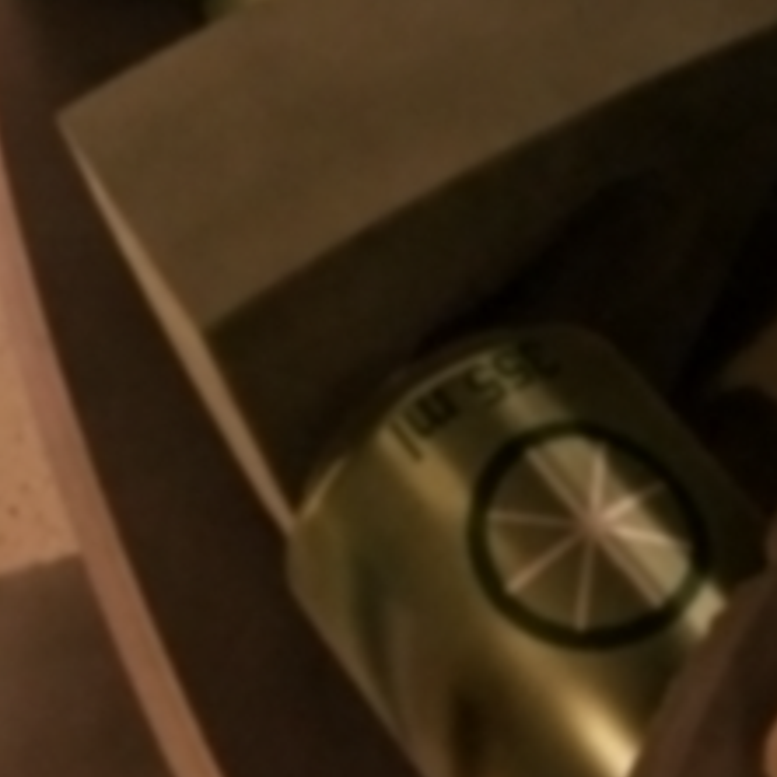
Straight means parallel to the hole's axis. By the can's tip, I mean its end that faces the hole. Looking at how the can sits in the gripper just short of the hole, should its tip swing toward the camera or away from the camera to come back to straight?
Its tip should swing 6° toward the camera.
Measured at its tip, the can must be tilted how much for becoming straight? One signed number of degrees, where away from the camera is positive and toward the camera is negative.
-6°
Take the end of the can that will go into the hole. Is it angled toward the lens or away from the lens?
Away from the lens
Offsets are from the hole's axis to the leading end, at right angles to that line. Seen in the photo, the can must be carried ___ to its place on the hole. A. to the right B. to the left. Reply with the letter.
A
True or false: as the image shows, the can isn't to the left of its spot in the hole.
False
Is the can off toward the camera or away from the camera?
toward the camera
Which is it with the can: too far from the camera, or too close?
Too close to the camera, 6.9 mm.
